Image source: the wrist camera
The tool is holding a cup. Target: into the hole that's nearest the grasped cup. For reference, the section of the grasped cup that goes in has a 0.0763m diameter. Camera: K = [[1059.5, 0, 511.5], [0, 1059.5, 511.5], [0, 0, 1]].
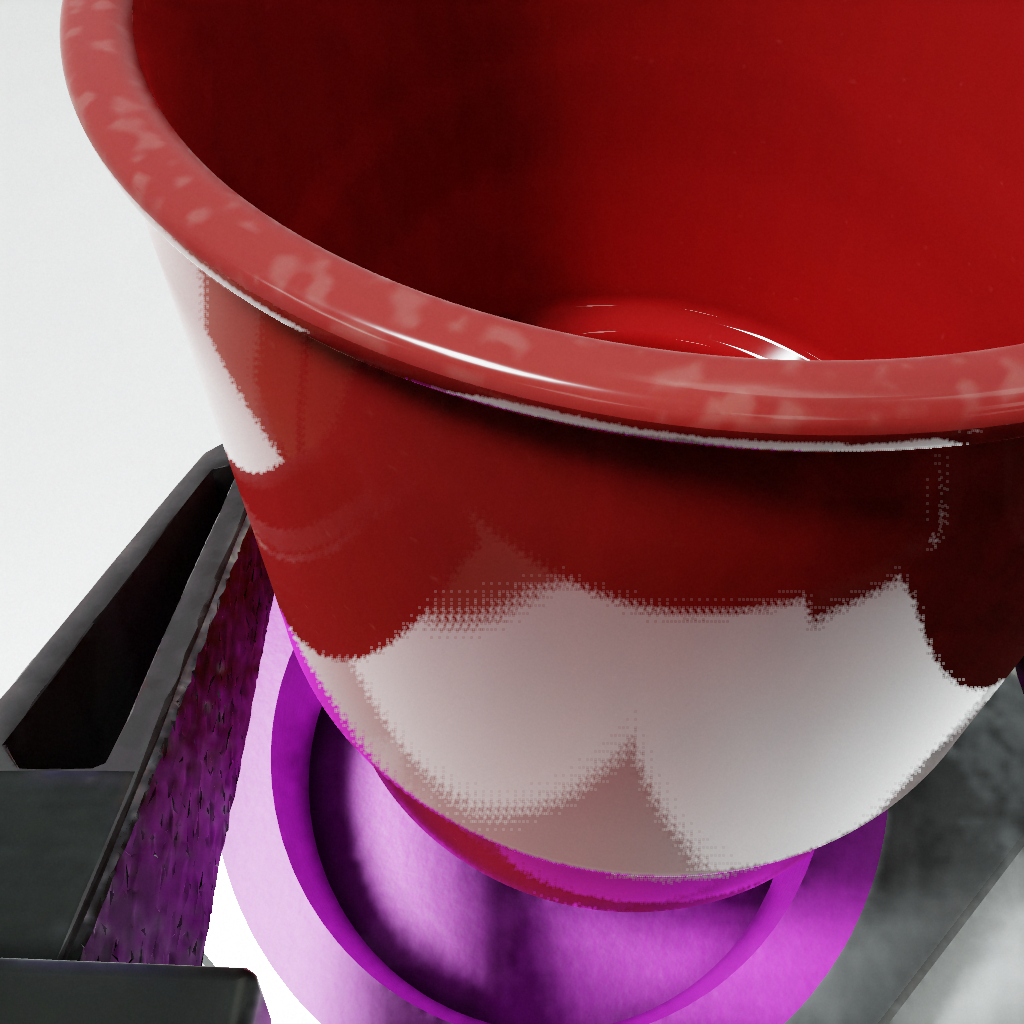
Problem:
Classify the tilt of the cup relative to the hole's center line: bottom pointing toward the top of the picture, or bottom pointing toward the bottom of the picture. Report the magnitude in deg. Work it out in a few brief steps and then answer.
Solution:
Bottom at [614, 643]
50 mm back along its center line: [657, 366]
If it were straight, that would be at [645, 477]
The difference has a component of 118.7 px toward the top of the picture
At about 9.99 px/mm, that's 118.7 / 9.99 = 11.9 mm
Its rear end leans asin(11.9 / 50) = 14° that way, so its bottom points toward the bottom of the picture
=> 14 deg down
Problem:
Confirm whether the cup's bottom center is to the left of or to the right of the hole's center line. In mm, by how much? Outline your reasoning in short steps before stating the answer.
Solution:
Bottom at [614, 643], hole at [546, 732]
Gap along the axis ≈ 14.9 mm
Pushed straight in, it lands at [608, 673]
Its miss has a component of 63.8 px to the right
Scale that way ≈ 7.13 px/mm
Offset = 63.8 / 7.13 = 8.9 mm
=> 8.9 mm right
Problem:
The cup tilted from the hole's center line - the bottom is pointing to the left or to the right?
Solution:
left
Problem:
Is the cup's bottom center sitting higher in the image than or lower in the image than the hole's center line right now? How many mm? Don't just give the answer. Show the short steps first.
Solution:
Bottom at [614, 643], hole at [546, 732]
Gap along the axis ≈ 14.9 mm
Pushed straight in, it lands at [608, 673]
Its miss has a component of 58.3 px toward the top of the picture
Scale that way ≈ 7.04 px/mm
Offset = 58.3 / 7.04 = 8.3 mm
=> 8.3 mm higher
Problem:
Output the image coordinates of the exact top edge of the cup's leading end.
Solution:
[601, 442]
